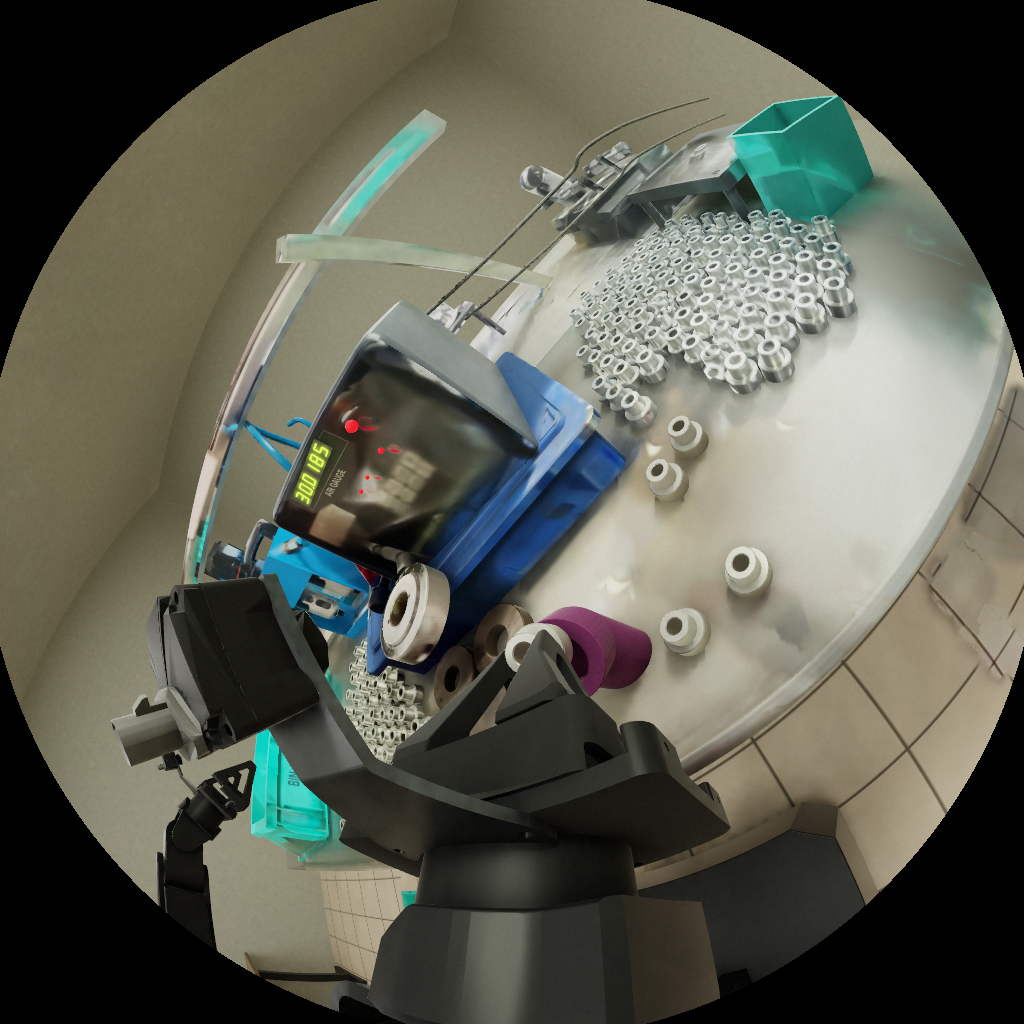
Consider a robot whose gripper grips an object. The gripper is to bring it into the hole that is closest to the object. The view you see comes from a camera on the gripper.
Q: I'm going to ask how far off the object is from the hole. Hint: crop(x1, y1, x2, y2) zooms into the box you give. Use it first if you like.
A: crop(490, 580, 650, 740)
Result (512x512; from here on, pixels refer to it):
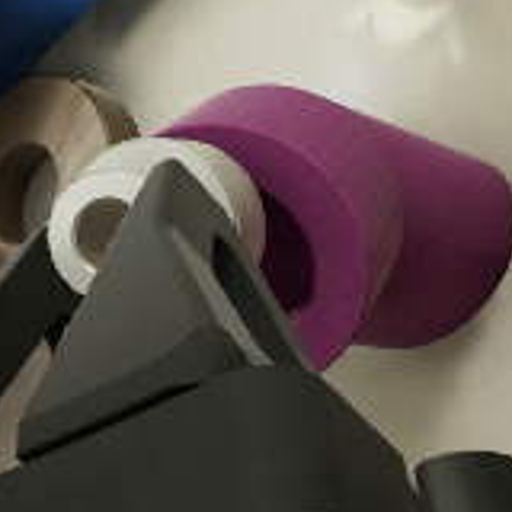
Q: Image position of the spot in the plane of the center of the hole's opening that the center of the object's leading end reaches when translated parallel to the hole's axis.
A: (193, 216)
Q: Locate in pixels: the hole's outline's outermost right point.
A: (315, 278)
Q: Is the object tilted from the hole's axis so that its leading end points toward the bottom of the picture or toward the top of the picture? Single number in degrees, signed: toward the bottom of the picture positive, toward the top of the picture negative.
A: +16
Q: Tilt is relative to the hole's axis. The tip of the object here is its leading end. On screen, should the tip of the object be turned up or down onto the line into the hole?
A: up
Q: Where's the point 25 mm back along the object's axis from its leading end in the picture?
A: (110, 236)
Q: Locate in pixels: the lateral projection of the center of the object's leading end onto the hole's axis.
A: (207, 281)
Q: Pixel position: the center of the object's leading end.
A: (177, 229)
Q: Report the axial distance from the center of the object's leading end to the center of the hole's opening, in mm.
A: 7.1 mm
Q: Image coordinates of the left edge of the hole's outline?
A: (132, 253)
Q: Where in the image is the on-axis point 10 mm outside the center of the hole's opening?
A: (200, 288)
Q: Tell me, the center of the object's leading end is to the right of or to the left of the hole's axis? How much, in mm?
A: Left, 5.2 mm
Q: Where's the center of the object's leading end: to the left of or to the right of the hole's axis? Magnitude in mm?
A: Left, 5.2 mm
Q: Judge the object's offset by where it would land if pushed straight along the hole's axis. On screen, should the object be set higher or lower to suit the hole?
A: lower
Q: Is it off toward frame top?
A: Yes
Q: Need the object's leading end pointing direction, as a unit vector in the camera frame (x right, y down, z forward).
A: [0.46, 0.30, 0.84]
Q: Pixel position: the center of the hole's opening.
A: (221, 266)
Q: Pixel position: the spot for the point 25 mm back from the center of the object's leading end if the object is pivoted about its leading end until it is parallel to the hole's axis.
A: (113, 285)
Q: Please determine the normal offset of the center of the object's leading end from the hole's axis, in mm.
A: 9.9 mm
